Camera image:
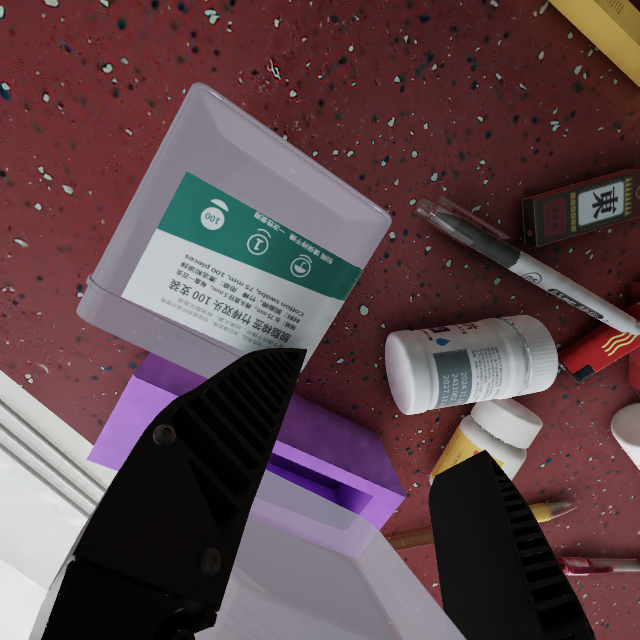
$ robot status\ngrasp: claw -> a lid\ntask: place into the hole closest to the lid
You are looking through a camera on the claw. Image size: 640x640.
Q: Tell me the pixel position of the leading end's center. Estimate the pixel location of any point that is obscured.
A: x=289, y=506

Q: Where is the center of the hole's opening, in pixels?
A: x=289, y=485

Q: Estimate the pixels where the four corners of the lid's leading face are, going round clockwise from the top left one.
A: x=228, y=450, x=365, y=518, x=345, y=558, x=203, y=494

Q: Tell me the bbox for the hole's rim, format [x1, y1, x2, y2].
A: [195, 431, 373, 532]

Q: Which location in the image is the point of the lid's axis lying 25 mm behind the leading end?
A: x=303, y=544

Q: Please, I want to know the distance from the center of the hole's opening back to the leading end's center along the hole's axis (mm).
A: 17 mm

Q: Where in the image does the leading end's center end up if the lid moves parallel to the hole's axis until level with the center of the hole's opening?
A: x=286, y=474

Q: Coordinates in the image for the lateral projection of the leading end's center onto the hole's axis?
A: x=291, y=518

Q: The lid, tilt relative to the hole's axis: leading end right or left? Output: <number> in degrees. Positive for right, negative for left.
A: -9

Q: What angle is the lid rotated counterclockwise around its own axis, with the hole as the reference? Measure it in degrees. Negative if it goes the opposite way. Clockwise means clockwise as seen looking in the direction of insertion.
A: -2

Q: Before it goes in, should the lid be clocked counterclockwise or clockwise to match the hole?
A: counterclockwise

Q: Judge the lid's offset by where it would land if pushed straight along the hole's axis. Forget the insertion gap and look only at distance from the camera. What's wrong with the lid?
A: Too close to the camera.

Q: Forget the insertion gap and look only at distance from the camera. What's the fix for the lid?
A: Move it away from the camera.

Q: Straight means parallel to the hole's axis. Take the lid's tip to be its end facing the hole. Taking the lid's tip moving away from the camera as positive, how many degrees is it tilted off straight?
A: 19°
